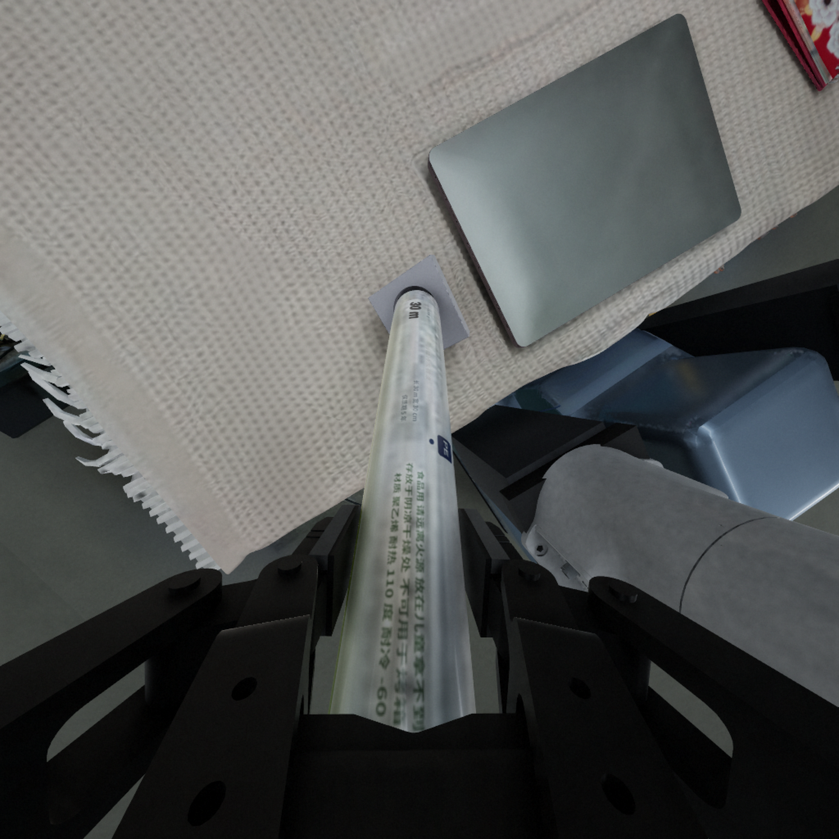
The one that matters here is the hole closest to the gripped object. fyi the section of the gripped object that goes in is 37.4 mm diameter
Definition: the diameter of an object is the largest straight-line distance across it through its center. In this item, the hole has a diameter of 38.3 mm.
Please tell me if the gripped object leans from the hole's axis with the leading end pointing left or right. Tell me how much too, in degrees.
left, 10°

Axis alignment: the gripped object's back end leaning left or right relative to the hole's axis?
right

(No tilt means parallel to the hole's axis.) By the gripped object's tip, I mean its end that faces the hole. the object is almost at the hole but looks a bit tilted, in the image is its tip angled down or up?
its tip is angled up.

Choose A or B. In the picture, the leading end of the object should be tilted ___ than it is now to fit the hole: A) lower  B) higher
A

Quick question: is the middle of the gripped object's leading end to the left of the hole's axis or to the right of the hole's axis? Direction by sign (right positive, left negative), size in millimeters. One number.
2.9

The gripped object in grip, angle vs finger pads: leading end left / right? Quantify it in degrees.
0°
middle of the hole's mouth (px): (415, 310)
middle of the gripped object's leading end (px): (416, 312)
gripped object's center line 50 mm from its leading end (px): (415, 345)
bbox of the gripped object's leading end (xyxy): [394, 289, 438, 332]
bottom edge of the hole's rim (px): (415, 333)
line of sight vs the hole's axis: 15°
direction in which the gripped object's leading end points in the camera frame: [0.01, -0.75, 0.66]

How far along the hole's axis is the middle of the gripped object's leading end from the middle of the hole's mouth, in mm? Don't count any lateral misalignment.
Unclear at this size: roughly 2 to 27 mm. A closer look would help.
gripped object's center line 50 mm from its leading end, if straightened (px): (401, 324)
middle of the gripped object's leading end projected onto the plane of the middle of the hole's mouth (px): (418, 311)
